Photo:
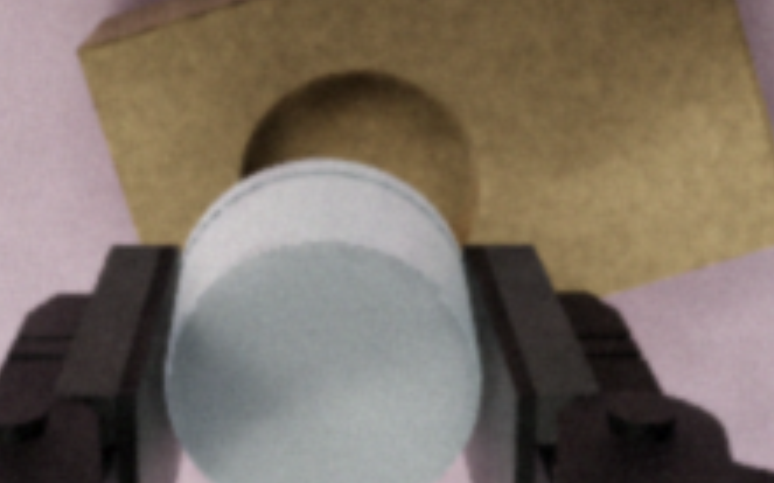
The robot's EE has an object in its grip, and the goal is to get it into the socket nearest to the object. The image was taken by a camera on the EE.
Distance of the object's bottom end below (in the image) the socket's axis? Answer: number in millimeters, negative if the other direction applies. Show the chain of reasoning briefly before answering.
Leading end at [322, 294], socket at [358, 190]
Gap along the axis ≈ 35.3 mm
Pushed straight in, it lands at [320, 202]
Its miss has a component of 12.8 px toward the bottom of the picture
Scale that way ≈ 7.81 px/mm
Offset = 12.8 / 7.81 = 1.6 mm
Final answer: 1.6

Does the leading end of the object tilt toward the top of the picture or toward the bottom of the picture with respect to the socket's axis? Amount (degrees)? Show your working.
Leading end at [322, 294]
10 mm back along its center line: [322, 341]
If it were straight, that would be at [322, 327]
The difference has a component of 13.8 px toward the bottom of the picture
At about 10.08 px/mm, that's 13.8 / 10.08 = 1.4 mm
Its rear end leans asin(1.4 / 10) = 8° that way, so its leading end points toward the top of the picture
Final answer: Up, 8 degrees

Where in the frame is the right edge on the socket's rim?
[480, 190]

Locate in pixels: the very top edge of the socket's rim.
[359, 70]

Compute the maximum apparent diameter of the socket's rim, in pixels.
242 px

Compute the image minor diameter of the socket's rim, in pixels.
235 px

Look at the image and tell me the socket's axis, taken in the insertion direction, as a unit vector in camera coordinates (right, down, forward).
[0.01, -0.11, 0.99]

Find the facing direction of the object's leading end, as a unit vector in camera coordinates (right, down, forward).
[0.01, -0.24, 0.97]

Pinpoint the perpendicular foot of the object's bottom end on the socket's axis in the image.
[368, 278]
